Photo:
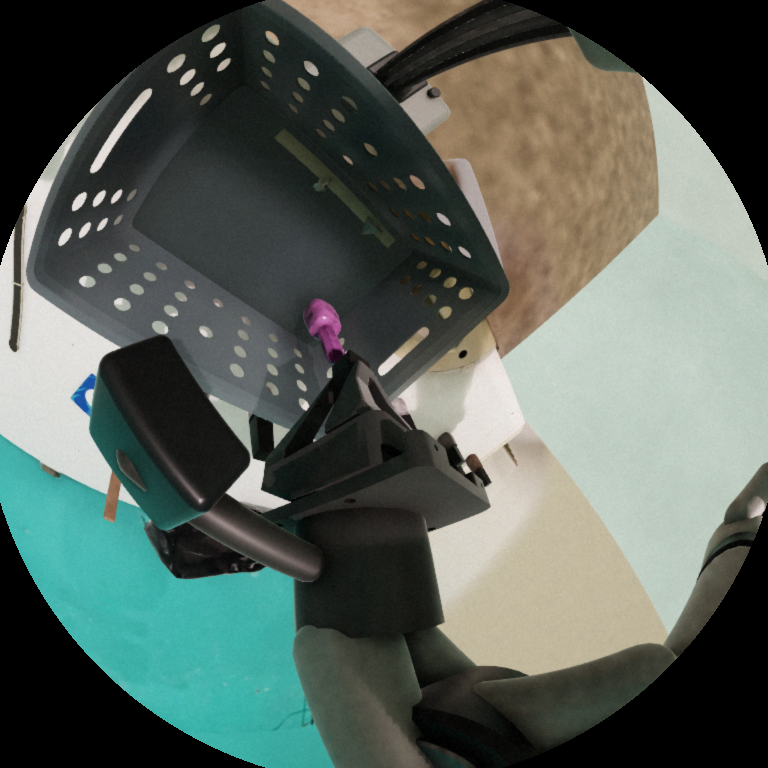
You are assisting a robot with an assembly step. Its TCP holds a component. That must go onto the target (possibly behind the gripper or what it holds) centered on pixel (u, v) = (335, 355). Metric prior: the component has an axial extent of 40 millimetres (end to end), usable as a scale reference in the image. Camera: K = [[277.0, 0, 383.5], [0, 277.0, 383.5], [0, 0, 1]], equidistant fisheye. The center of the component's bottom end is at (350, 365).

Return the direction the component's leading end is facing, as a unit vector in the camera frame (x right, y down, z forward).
[-0.11, -0.66, 0.75]

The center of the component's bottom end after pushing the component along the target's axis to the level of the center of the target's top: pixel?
(343, 349)

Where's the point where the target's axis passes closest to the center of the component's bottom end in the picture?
(341, 372)

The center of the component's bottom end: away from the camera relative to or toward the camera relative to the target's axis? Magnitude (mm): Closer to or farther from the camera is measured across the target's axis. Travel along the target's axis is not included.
Toward, 2.1 mm

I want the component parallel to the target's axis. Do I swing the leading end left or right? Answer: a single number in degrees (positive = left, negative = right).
+13

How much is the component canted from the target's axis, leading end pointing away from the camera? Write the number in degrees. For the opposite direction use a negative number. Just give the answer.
+4
